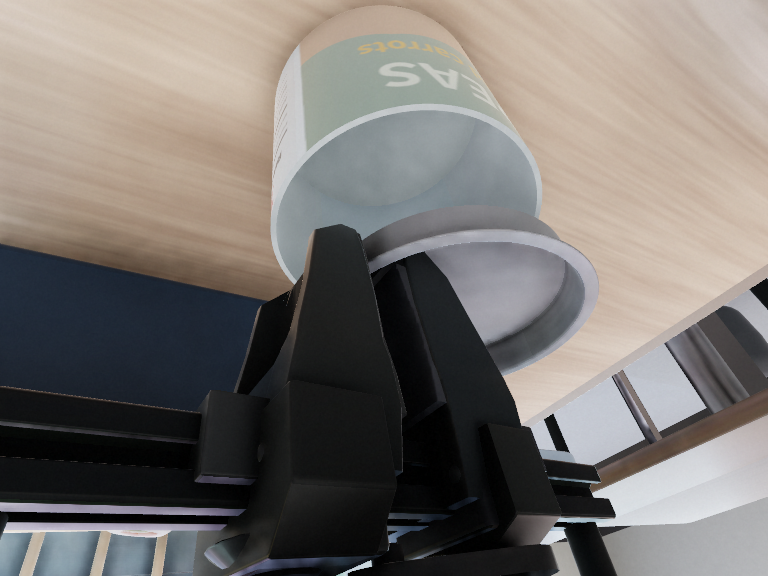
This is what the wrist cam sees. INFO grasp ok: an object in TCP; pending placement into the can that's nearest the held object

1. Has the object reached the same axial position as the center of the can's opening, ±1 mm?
No
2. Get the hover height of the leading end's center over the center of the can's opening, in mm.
7 mm
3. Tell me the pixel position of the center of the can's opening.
[409, 234]
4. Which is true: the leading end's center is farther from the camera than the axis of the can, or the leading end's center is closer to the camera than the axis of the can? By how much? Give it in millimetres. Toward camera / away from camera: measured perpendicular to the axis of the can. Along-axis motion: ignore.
Farther, 16 mm
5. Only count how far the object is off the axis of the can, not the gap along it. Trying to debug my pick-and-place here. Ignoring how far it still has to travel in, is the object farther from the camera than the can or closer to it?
Farther
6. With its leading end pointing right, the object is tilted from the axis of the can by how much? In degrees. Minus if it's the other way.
3
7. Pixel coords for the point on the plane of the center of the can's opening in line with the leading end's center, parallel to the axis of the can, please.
[438, 273]
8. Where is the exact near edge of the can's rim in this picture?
[372, 118]
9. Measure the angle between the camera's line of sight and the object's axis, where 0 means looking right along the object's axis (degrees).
55°
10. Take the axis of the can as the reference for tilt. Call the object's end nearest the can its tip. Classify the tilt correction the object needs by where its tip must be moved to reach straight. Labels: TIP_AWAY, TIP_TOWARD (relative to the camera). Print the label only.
TIP_AWAY
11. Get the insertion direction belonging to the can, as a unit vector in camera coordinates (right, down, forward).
[-0.14, -0.75, 0.65]
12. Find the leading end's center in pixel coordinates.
[445, 294]
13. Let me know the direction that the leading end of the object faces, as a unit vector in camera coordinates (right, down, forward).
[-0.10, -0.79, 0.60]
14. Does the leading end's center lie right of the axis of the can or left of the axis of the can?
Right
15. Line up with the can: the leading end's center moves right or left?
Left
